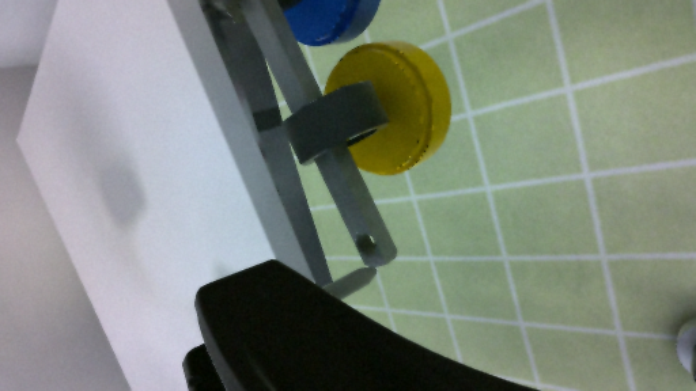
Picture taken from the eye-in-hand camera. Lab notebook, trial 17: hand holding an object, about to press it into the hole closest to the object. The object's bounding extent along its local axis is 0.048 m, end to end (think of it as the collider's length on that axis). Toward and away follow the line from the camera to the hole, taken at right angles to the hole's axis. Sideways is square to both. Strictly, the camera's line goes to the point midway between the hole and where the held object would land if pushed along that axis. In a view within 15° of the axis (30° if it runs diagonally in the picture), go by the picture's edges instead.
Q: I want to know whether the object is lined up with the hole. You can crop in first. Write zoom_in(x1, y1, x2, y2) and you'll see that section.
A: zoom_in(290, 190, 430, 330)
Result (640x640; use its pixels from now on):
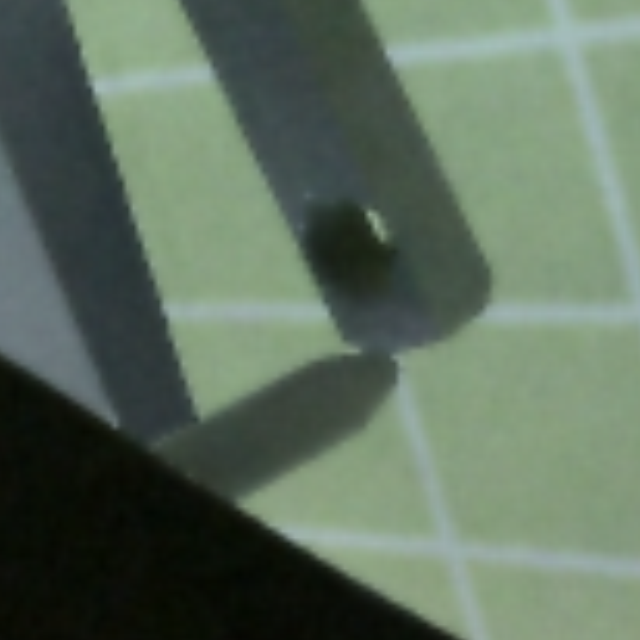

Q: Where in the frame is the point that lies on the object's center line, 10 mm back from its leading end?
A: (280, 426)

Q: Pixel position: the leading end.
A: (390, 366)

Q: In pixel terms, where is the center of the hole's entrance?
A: (347, 248)

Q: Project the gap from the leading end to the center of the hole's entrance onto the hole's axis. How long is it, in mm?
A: 2.8 mm

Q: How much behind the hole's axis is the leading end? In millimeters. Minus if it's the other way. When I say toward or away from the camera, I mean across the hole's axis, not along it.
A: 0.0

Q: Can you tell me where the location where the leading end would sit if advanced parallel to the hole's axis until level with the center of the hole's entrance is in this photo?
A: (416, 347)

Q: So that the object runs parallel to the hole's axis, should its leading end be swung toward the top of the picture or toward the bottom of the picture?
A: up

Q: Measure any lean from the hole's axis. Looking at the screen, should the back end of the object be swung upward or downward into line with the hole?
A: downward
